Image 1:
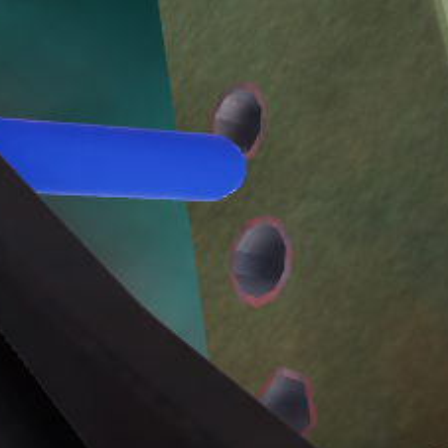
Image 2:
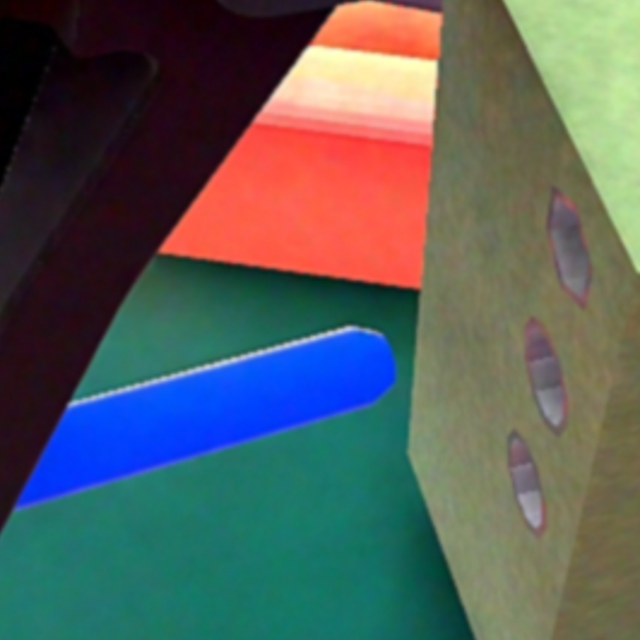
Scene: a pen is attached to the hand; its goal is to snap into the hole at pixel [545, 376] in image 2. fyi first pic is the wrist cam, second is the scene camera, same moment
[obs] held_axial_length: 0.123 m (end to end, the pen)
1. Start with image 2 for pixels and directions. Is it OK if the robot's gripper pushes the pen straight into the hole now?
Not yet. Swing the pen's rear end 3.0 degrees up in the image and 8.4 degrees farther from the camera, pivoting on its leading end. Shift the pen 5.2 mm down in the image and 10.2 mm closer to the camera. Then slide it straight in.
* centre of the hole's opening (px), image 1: [259, 260]
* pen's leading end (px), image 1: [231, 168]
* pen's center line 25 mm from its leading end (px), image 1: [47, 157]
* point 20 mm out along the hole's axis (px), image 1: [135, 235]
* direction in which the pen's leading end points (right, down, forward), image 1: [0.82, 0.10, 0.56]
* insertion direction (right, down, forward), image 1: [0.77, 0.24, 0.60]
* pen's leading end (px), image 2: [384, 359]
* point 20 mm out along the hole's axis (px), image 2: [338, 426]
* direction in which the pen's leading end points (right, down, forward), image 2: [0.87, -0.24, 0.42]
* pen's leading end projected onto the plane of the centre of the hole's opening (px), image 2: [505, 331]
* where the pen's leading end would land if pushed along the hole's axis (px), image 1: [306, 187]
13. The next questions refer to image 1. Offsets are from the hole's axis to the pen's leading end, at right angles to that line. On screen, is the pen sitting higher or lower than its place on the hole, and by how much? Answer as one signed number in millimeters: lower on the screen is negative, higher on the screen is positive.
+10.0 mm
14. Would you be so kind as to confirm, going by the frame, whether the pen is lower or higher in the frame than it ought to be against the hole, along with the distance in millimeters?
Higher, 10.0 mm
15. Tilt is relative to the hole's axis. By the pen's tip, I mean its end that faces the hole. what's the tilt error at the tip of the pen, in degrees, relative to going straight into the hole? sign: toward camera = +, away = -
+3.4°
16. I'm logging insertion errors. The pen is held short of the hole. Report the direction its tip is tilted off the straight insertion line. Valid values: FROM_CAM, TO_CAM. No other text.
TO_CAM
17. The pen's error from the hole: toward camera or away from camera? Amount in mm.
Toward camera, 5.6 mm.
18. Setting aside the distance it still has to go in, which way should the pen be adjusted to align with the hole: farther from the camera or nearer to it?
Farther
